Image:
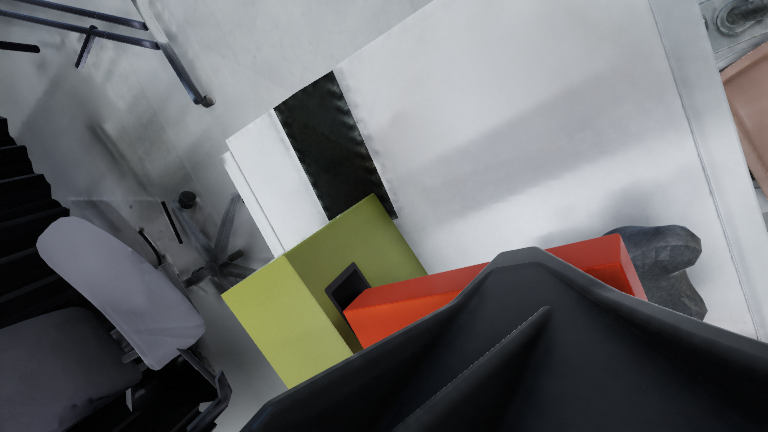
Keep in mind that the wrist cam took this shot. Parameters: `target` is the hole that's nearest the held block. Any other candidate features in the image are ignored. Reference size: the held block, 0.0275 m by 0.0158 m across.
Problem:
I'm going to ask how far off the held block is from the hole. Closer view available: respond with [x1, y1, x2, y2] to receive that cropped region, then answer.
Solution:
[200, 162, 470, 432]
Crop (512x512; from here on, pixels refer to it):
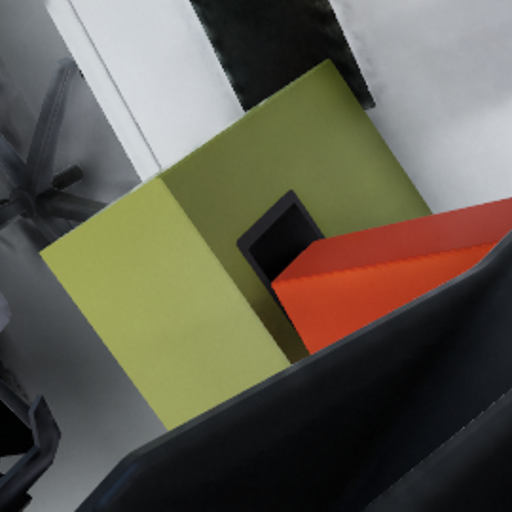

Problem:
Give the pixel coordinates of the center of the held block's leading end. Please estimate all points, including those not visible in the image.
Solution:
(322, 316)

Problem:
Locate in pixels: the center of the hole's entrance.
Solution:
(312, 282)

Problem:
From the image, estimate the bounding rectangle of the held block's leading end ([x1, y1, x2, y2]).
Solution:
[268, 240, 370, 398]

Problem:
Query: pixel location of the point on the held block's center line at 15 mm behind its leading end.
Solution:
(376, 310)

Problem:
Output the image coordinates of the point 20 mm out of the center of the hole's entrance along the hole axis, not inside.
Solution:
(377, 255)

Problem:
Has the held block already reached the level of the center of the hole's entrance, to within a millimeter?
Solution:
no

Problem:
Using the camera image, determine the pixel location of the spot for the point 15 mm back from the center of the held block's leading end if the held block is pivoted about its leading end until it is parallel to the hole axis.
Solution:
(376, 297)

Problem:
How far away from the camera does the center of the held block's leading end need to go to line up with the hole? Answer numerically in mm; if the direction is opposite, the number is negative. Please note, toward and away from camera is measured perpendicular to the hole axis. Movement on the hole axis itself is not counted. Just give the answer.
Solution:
9.9

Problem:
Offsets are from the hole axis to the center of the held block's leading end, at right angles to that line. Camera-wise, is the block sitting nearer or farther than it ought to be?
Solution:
nearer

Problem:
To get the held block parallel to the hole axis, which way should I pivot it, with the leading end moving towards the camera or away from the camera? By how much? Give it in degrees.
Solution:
towards, 3.9°

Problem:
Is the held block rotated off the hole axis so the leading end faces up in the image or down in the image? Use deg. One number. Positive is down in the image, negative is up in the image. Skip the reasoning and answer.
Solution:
-8.7

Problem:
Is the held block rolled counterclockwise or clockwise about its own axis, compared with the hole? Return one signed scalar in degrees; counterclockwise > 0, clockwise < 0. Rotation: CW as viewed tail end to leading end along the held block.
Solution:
-1.1

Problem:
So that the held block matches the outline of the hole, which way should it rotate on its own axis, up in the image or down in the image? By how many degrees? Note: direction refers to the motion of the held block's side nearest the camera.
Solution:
down, 1.1°
